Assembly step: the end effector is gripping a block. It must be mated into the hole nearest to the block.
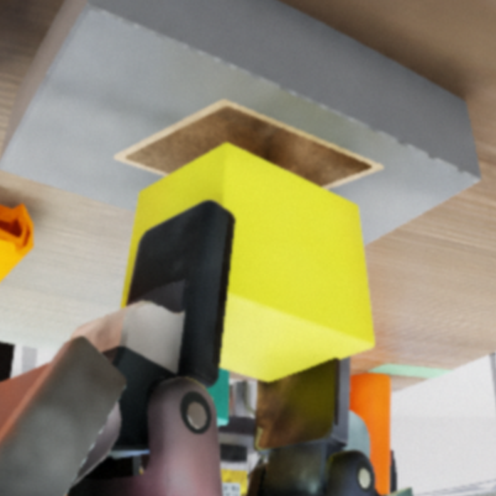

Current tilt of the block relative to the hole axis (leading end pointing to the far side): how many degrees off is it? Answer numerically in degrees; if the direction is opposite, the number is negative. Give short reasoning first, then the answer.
If it were straight, the block would be seen about 60° from end-on
It's seen about 48° from end-on
Its tail end leans 60 - 48 = 12° to the near side, so its leading end points to the far side
Answer: 12
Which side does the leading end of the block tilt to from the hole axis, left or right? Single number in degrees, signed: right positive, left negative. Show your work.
Leading end at [249, 198]
30 mm back along its center line: [247, 301]
If it were straight, that would be at [247, 314]
The difference has a component of 0.3 px right
At about 4.57 px/mm, that's 0.3 / 4.57 = 0.1 mm
Its tail end leans asin(0.1 / 30) = 0° that way
Answer: 0
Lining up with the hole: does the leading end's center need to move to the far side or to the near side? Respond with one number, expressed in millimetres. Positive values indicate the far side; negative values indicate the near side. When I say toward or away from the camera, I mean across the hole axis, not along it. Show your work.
Leading end at [249, 198], hole at [249, 162]
Gap along the axis ≈ 9.0 mm
Pushed straight in, it lands at [250, 167]
Its miss has a component of 5.3 px to the far side
Scale that way ≈ 2.18 px/mm
Offset = 5.3 / 2.18 = 2.4 mm
Answer: -2.4
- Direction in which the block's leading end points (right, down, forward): [0.01, -0.73, 0.68]
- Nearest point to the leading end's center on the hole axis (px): [248, 193]
